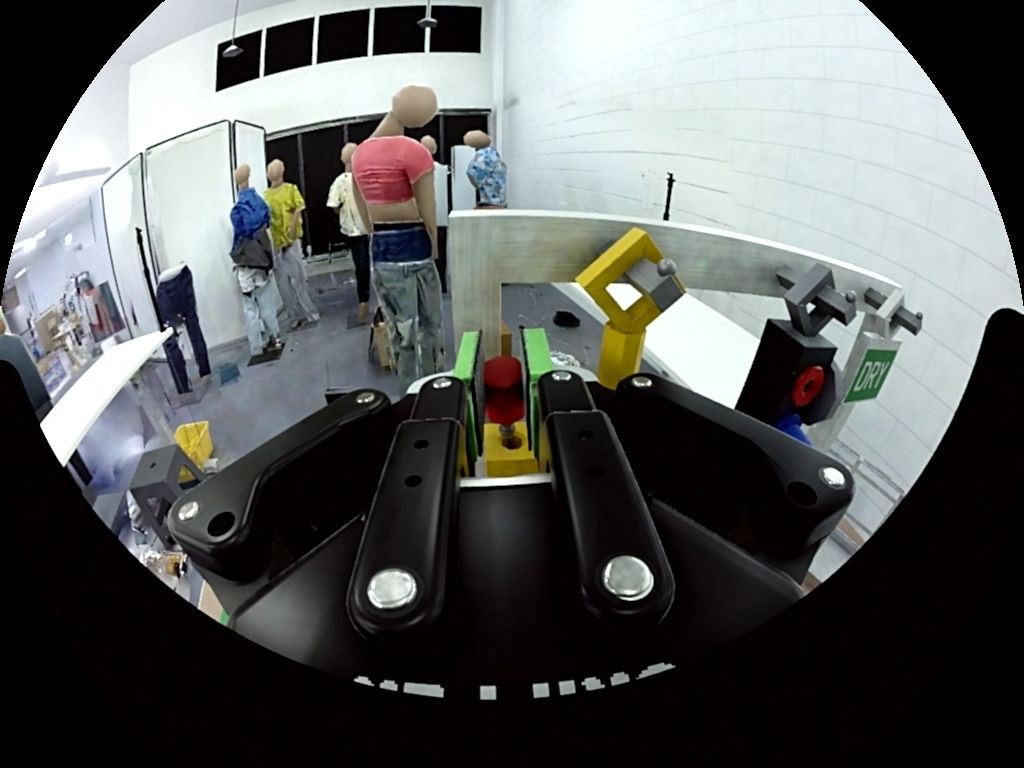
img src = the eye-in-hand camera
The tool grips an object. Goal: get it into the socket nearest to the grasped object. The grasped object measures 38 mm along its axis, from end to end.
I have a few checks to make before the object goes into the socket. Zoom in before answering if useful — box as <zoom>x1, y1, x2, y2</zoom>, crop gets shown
<zoom>440, 350, 550, 460</zoom>
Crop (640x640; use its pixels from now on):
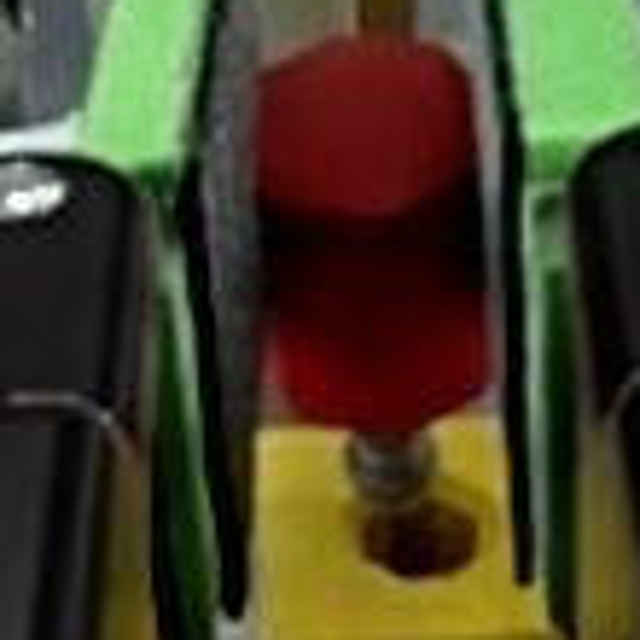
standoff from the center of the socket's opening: 2.8 mm
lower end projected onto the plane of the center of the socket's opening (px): (394, 526)

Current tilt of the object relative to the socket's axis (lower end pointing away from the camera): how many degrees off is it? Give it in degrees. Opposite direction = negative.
11
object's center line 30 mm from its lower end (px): (369, 211)
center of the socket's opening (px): (420, 523)
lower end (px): (394, 498)
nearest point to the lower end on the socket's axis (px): (421, 495)
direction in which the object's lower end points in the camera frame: [0.05, 0.71, 0.71]

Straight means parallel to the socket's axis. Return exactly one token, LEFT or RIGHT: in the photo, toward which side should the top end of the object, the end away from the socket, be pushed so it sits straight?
RIGHT

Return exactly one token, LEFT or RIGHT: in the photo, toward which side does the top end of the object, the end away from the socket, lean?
LEFT
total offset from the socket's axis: 2.0 mm
